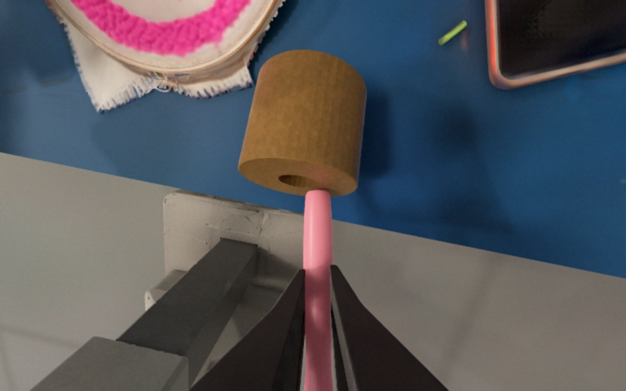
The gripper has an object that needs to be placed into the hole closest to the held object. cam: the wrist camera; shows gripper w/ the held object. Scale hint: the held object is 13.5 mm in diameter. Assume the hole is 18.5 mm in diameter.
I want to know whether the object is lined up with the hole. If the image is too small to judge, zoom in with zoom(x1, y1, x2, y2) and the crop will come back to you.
zoom(240, 130, 420, 310)
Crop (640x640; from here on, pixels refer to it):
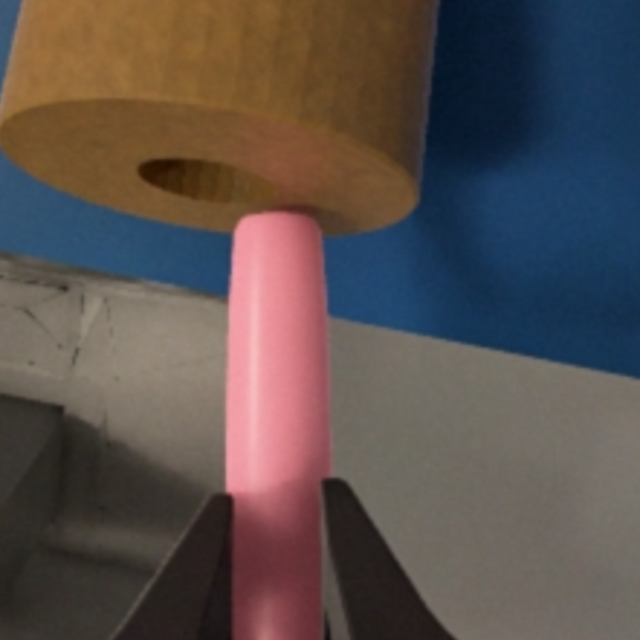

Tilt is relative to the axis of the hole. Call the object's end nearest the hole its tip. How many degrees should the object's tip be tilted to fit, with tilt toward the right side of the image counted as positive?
8°

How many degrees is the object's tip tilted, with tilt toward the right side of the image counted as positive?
-8°

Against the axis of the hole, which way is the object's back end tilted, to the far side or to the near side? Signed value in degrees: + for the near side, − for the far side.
0

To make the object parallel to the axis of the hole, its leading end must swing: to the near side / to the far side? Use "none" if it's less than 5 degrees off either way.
none

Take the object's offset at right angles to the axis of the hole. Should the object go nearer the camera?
Yes

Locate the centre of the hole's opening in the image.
[207, 182]

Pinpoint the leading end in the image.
[277, 222]

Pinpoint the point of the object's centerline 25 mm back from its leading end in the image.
[278, 409]

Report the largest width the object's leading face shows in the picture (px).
87

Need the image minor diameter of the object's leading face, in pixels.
21

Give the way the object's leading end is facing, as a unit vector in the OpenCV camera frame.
[0.00, -0.97, 0.23]

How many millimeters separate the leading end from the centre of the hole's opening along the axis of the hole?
3 mm

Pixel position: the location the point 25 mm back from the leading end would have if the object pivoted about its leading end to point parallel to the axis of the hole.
[251, 408]

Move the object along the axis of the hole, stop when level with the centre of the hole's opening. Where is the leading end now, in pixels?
[280, 203]
